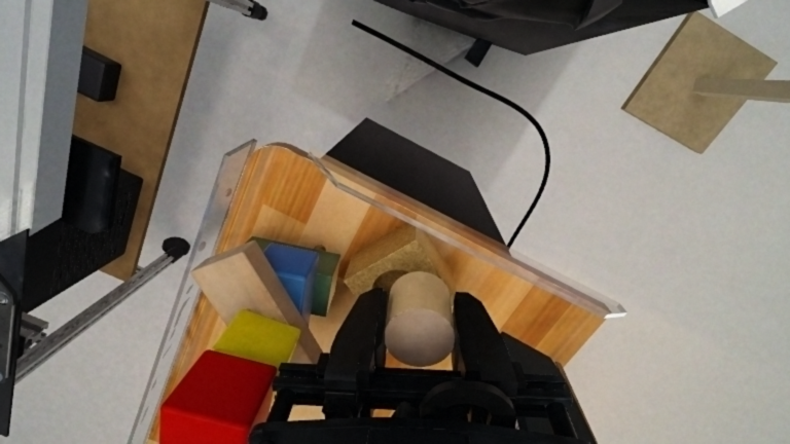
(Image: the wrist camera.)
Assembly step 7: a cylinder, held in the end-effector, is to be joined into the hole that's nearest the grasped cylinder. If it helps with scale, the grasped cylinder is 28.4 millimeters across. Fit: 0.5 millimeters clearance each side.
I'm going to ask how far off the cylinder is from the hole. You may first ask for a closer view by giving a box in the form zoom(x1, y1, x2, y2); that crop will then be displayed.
zoom(350, 200, 530, 380)
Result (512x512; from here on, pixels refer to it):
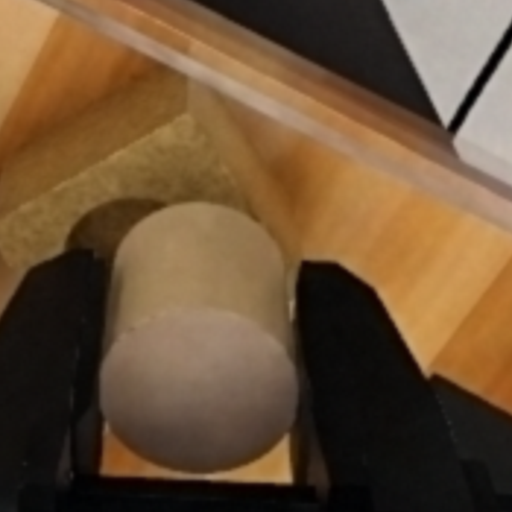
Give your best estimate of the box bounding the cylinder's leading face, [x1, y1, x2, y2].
[112, 201, 284, 348]
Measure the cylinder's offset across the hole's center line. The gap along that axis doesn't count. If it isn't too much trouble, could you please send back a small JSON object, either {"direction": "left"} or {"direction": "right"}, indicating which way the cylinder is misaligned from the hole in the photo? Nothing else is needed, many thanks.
{"direction": "right"}
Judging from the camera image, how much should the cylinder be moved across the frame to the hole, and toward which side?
11.3 mm toward the left
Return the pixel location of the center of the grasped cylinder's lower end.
(198, 277)
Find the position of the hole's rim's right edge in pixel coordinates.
(210, 266)
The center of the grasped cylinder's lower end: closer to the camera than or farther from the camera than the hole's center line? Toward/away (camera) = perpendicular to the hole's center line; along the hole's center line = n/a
Closer
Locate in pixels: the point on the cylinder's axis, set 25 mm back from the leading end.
(198, 373)
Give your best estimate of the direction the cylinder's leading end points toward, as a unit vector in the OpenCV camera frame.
[0.06, -0.37, 0.93]
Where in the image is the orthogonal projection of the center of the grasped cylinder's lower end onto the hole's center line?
(127, 360)
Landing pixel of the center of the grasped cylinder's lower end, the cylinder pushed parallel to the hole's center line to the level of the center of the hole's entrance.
(197, 188)
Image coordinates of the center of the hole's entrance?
(136, 263)
